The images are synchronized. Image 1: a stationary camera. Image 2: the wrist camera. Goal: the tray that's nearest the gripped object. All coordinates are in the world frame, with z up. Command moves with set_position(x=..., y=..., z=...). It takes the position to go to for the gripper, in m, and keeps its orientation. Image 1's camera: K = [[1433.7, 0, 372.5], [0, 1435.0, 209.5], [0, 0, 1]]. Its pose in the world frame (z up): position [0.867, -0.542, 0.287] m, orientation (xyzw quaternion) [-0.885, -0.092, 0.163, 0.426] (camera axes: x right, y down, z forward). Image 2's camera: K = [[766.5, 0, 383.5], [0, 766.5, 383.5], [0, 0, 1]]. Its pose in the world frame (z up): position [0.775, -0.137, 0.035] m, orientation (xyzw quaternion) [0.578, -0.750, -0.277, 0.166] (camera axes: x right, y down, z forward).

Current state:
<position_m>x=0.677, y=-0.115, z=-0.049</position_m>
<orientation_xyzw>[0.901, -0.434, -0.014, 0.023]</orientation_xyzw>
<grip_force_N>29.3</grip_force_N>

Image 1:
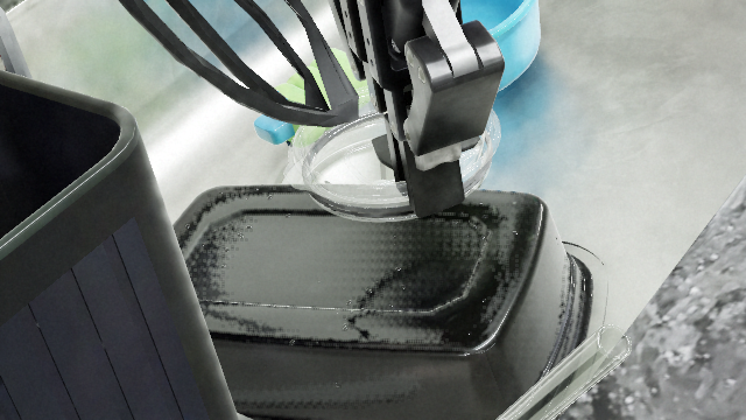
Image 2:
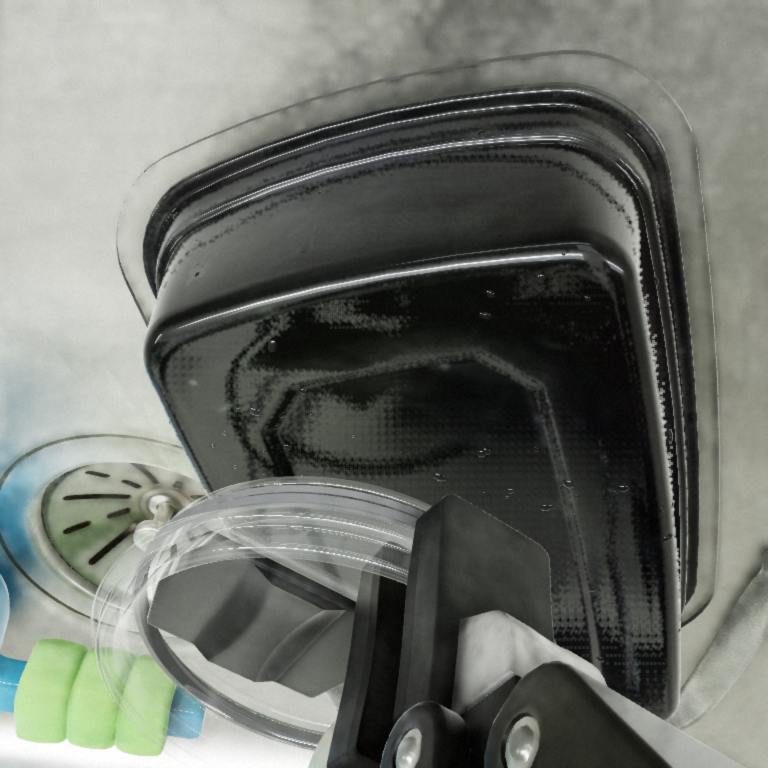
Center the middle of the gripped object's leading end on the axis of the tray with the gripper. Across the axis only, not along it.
set_position(x=0.642, y=-0.132, z=-0.049)
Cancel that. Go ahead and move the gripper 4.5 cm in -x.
set_position(x=0.632, y=-0.115, z=-0.049)
